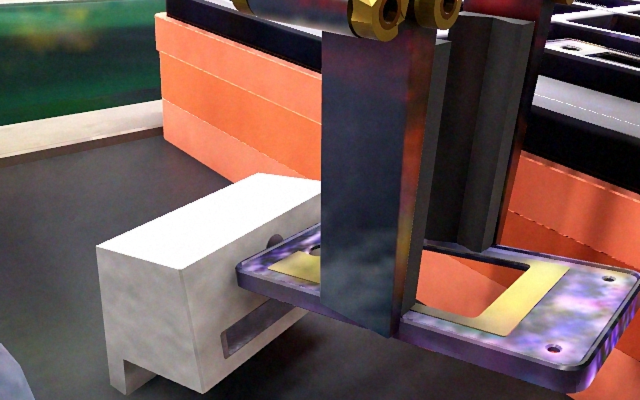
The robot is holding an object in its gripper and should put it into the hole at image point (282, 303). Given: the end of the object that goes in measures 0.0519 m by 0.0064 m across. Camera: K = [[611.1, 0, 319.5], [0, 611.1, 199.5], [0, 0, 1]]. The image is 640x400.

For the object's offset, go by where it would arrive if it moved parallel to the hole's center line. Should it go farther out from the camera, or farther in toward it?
Farther out from the camera, 8 mm.
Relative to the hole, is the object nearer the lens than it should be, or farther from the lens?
Nearer
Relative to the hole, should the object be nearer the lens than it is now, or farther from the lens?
Farther
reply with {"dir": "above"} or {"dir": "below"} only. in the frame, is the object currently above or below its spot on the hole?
{"dir": "above"}
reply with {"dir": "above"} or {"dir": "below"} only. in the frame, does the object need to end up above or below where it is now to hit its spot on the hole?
{"dir": "below"}
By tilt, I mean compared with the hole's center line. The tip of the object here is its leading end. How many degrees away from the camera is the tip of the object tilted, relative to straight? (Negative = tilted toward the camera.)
4.1°
